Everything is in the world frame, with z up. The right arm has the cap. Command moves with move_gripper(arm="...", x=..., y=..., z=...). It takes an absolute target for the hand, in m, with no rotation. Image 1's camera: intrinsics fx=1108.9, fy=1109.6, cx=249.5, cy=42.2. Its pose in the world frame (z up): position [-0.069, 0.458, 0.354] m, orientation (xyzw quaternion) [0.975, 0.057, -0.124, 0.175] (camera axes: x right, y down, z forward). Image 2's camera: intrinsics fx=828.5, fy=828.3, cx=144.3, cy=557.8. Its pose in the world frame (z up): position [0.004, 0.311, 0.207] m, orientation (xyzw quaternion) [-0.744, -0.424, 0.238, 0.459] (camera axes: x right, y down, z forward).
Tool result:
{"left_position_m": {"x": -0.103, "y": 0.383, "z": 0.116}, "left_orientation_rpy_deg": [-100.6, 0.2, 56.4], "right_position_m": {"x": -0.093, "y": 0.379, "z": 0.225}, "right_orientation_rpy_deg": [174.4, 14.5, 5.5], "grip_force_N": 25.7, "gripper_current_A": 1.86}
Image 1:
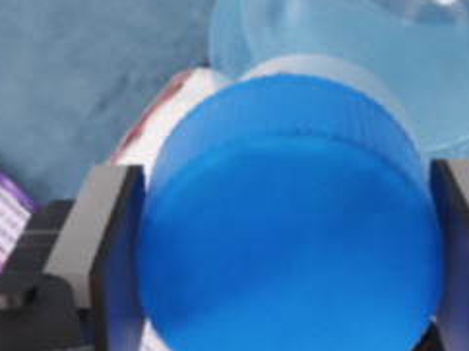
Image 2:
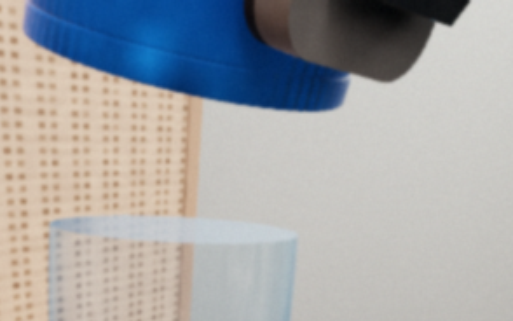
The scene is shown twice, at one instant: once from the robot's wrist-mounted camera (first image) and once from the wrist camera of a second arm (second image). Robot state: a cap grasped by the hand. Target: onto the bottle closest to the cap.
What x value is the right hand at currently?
-0.093 m
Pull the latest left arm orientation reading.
[-100.6, 0.2, 56.4]
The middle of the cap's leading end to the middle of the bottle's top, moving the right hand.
move_gripper(arm="right", x=-0.093, y=0.378, z=0.206)
